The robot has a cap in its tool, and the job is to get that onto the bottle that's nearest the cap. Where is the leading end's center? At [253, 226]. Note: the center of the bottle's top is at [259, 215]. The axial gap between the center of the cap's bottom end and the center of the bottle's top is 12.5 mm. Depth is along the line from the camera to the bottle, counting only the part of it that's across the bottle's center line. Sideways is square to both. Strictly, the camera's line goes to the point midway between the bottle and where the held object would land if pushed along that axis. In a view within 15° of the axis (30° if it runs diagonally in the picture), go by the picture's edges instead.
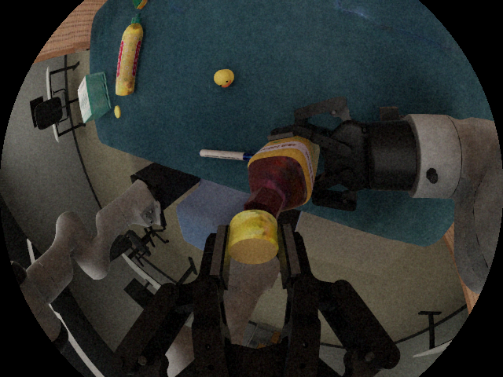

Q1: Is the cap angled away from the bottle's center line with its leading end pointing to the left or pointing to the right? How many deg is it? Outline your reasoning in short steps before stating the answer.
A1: Leading end at [253, 226]
20 mm back along its center line: [253, 249]
If it were straight, that would be at [241, 247]
The difference has a component of 11.9 px to the right
At about 1.6 px/mm, that's 11.9 / 1.6 = 7.4 mm
Its tail end leans asin(7.4 / 20) = 22° that way, so its leading end points to the left
Answer: 22 degrees left

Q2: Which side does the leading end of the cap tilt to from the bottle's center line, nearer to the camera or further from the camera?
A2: further

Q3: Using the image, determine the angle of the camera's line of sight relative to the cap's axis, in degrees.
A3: 45

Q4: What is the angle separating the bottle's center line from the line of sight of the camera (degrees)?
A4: 45

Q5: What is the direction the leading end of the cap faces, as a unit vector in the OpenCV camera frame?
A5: [0.00, -0.54, 0.84]

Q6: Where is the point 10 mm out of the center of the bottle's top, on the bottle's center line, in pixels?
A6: [254, 223]

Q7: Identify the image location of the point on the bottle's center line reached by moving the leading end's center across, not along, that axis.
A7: [252, 226]

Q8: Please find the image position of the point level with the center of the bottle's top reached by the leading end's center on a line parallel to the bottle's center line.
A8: [260, 215]
